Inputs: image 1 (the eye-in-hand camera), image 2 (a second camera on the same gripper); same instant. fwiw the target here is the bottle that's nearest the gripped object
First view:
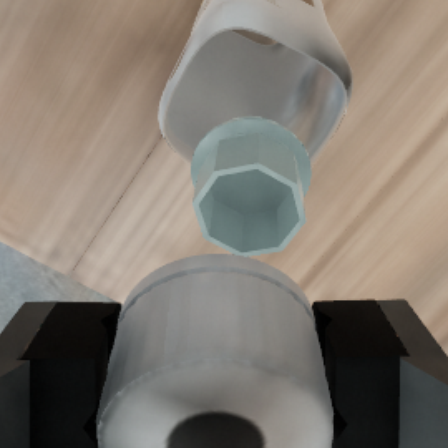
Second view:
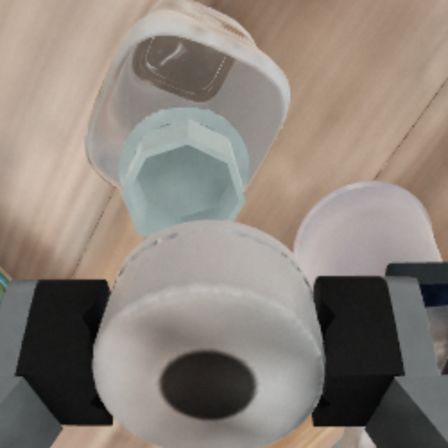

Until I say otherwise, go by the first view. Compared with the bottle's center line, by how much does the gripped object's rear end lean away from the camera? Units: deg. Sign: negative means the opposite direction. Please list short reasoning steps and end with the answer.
If it were straight, the gripped object would be seen about 49° from end-on
It's seen about 50° from end-on
Its rear end leans 50 - 49 = 1° farther from the camera, so its leading end points closer to the camera
Answer: 1

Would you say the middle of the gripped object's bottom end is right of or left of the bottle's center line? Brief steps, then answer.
Leading end at (216, 328), bottle at (249, 212)
Gap along the axis ≈ 34.4 mm
Pushed straight on, it lands at (229, 198)
Its miss has a component of 20.4 px left
Scale that way ≈ 4.4 px/mm
Offset = 20.4 / 4.4 = 4.6 mm
Answer: Left

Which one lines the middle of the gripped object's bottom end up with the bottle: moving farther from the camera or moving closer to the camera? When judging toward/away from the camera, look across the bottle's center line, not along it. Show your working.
The first view: leading end at (216, 328), bottle at (249, 212)
The second view: leading end at (212, 308), bottle at (183, 196)
Let g be the gap along the axis, d the offset away from the first view's camera, and s the offset to the right in the first view
s ≈ -4.6 mm
In the first view it looks 18.1 mm out along the axis: 0.61 g + 0.79 d + 0.02 s = 18.1
In the second view it looks 17.4 mm out along the axis: 0.42 g - 0.91 d + 0.03 s = 17.4
Solving: g = 34.3 mm, d = -3.4 mm
Answer: Farther

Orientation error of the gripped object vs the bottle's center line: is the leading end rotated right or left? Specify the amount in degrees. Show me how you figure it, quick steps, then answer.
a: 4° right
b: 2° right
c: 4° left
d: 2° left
Leading end at (216, 328)
10 mm back along its center line: (216, 389)
If it were straight, that would be at (211, 388)
The difference has a component of 5.2 px right
At about 6.97 px/mm, that's 5.2 / 6.97 = 0.7 mm
Its rear end leans asin(0.7 / 10) = 4° that way, so its leading end points left
Answer: c

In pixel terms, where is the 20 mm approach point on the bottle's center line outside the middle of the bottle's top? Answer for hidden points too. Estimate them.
(246, 279)

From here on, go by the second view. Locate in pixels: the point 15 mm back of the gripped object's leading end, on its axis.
(208, 374)

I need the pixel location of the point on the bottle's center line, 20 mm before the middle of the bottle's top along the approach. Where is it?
(182, 244)

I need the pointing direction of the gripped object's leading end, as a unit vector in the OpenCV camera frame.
[0.02, -0.60, 0.80]

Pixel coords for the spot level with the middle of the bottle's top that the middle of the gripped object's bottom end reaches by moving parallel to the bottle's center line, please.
(205, 211)
